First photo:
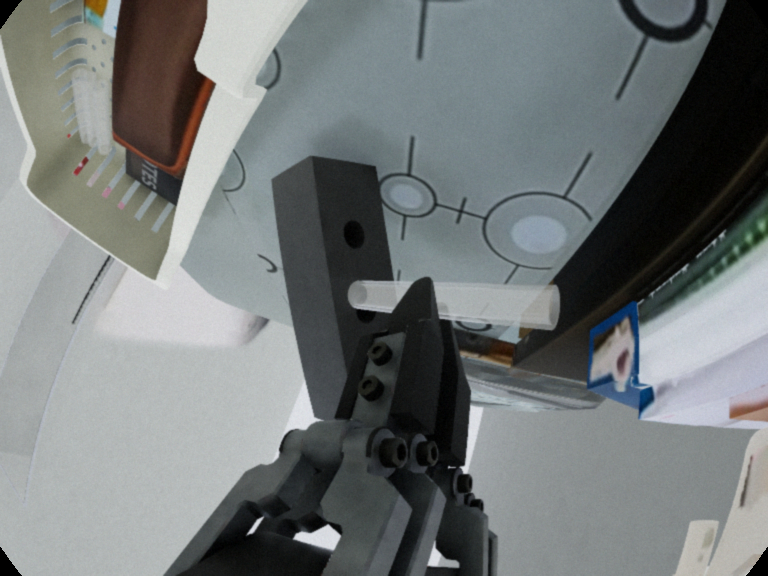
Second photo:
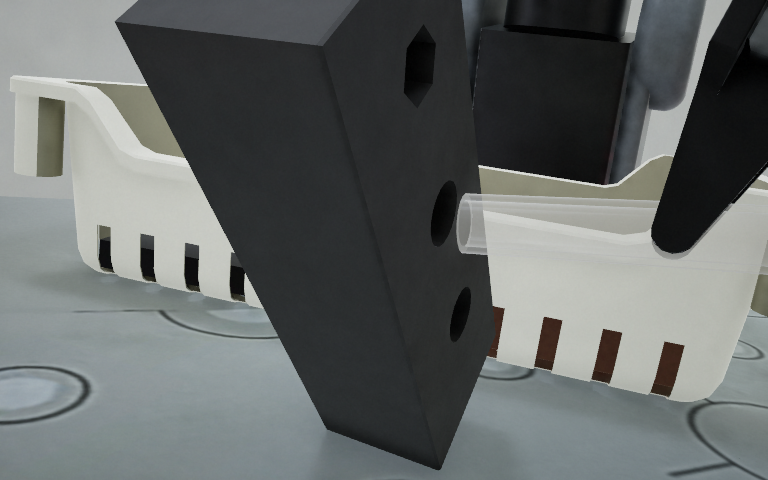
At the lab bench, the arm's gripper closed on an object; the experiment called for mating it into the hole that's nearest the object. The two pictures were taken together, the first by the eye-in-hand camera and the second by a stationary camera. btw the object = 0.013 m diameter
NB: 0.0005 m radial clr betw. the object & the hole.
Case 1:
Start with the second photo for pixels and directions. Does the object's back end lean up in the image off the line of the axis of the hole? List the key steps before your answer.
Leading end at [464, 223]
50 mm back along its center line: [721, 237]
If it were straight, that would be at [715, 277]
The difference has a component of 40.3 px up in the image
At about 5.33 px/mm, that's 40.3 / 5.33 = 7.6 mm
Its back end leans asin(7.6 / 50) = 9° that way, so its leading end points down in the image
So: Yes
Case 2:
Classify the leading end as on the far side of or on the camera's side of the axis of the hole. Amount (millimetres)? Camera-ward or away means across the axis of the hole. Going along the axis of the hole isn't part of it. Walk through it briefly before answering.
The second photo: leading end at [464, 223], hole at [444, 213]
The first photo: leading end at [359, 294], hole at [366, 309]
Let g be the gap along the axis, d the offset away from the second photo's camera, and s the offset downward in the second photo
s ≈ 1.1 mm
In the second photo it looks 4.7 mm out along the axis: 0.95 g + 0.33 d = 4.7
In the first photo it looks -3.2 mm out along the axis: 0.73 g - 0.53 d + 0.43 s = -3.2
Solving: g = 1.7 mm, d = 9.3 mm
So: Far side, 9.3 mm
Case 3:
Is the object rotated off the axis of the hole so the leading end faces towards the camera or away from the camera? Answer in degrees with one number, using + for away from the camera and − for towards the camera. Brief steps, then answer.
If it were straight, the object would be seen about 73° from end-on
It's seen about 75° from end-on
Its back end leans 75 - 73 = 2° away from the camera, so its leading end points towards the camera
So: -2
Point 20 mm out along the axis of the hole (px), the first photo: [399, 308]
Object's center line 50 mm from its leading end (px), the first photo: [448, 300]
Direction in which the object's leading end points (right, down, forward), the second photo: [-0.93, -0.06, 0.37]
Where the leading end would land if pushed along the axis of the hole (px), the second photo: [457, 221]
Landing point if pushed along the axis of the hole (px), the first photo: [356, 294]
